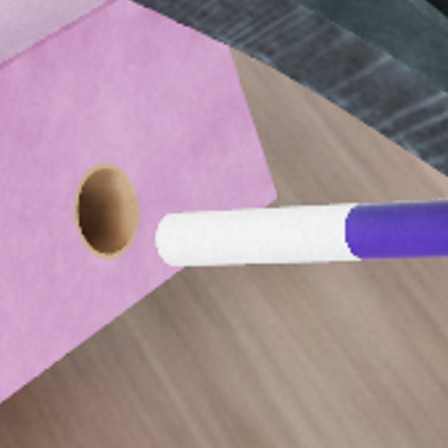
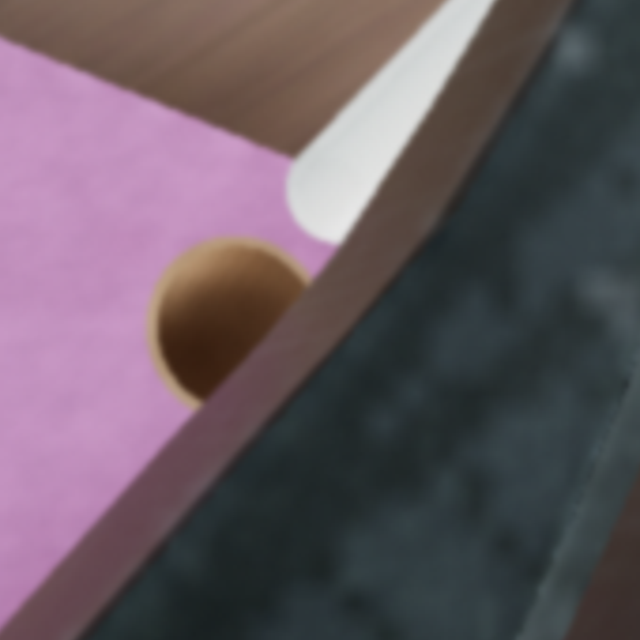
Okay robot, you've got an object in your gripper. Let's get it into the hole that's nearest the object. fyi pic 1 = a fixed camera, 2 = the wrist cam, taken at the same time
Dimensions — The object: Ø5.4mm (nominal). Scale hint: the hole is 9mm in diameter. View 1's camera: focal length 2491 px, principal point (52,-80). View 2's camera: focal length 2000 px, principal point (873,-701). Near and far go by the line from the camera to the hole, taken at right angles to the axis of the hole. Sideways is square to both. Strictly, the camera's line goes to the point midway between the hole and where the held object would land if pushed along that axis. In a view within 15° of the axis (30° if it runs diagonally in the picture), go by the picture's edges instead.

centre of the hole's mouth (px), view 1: (106,211)
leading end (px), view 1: (175,239)
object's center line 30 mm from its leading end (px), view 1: (394,230)
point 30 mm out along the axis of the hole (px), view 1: (332,198)
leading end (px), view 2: (332,192)
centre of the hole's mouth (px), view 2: (239,326)
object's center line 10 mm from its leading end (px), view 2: (422,102)
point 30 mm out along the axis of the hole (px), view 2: (476,12)
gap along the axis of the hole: 8.8 mm
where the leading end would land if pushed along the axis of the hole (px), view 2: (270,276)
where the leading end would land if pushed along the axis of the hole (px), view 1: (112,242)

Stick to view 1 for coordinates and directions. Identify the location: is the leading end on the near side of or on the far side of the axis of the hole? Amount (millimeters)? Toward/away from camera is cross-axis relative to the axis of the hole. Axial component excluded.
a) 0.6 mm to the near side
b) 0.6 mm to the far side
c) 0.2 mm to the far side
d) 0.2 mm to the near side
b

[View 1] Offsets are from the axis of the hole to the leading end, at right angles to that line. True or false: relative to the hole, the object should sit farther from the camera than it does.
False

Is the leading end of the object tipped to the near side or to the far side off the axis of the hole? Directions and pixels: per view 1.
far side

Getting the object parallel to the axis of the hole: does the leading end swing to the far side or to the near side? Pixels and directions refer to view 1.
near side

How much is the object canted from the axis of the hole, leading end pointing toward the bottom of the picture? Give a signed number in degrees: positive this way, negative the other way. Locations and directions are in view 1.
0

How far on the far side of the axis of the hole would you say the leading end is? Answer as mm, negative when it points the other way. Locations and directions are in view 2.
3.3
